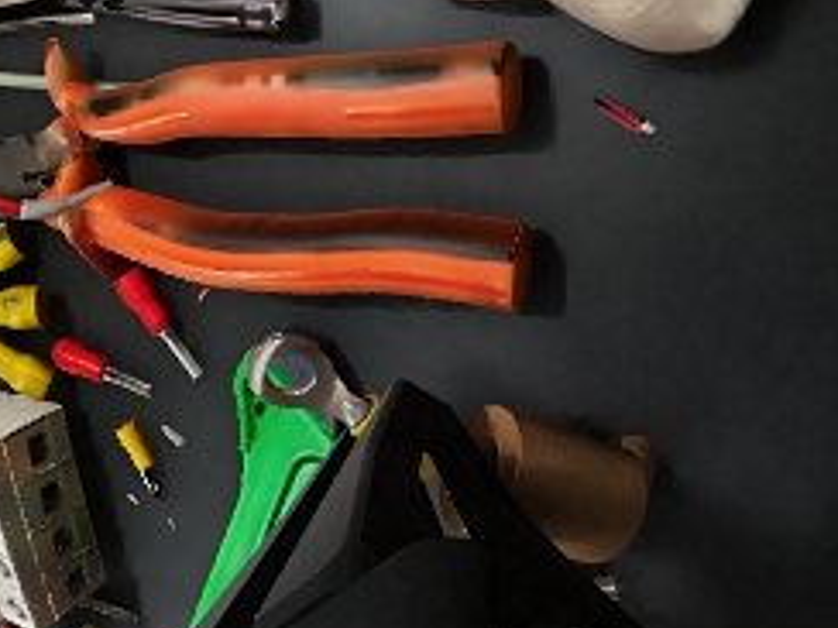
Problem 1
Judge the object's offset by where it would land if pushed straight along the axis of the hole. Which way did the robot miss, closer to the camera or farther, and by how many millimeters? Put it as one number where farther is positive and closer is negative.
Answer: +2.7 mm
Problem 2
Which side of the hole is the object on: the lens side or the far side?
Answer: the far side
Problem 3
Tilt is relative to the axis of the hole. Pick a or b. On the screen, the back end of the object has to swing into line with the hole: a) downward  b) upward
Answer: a
